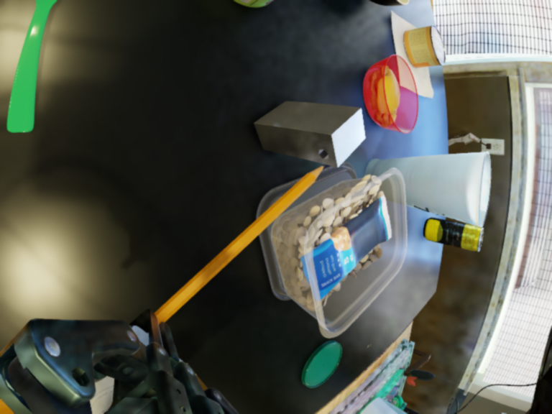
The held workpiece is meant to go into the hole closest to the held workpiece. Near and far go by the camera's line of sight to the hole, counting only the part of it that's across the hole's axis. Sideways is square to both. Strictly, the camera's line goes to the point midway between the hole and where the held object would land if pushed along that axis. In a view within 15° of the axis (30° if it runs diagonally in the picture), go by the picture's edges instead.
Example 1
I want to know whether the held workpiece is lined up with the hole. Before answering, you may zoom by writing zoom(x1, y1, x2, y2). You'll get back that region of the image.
zoom(270, 110, 370, 210)
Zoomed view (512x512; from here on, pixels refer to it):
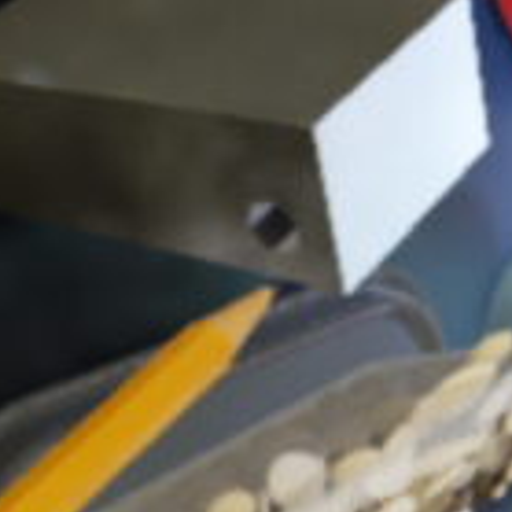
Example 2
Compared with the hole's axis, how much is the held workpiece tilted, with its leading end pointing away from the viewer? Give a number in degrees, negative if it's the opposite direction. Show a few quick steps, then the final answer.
If it were straight, the held workpiece would be seen about 52° from end-on
It's seen about 54° from end-on
Its back end leans 54 - 52 = 2° away from the viewer, so its leading end points toward the viewer
So: -2
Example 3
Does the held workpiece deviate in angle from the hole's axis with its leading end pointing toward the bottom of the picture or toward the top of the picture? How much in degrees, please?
down, 2°
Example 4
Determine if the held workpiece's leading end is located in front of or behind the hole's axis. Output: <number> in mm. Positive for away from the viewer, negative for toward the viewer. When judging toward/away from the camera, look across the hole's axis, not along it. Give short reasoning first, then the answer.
Leading end at [279, 280], hole at [273, 227]
Gap along the axis ≈ 13.6 mm
Pushed straight in, it lands at [329, 231]
Its miss has a component of 37.4 px toward the viewer
Scale that way ≈ 4.22 px/mm
Offset = 37.4 / 4.22 = 8.9 mm
So: -8.9
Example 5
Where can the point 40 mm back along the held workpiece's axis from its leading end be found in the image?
[97, 449]
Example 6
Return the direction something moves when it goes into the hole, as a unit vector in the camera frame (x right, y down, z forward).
[0.65, -0.63, 0.42]
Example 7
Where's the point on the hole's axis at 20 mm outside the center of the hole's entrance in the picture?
[198, 299]
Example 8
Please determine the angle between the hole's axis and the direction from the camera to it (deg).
50°
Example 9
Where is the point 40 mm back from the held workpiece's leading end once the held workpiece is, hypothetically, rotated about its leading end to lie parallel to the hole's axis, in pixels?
[108, 451]
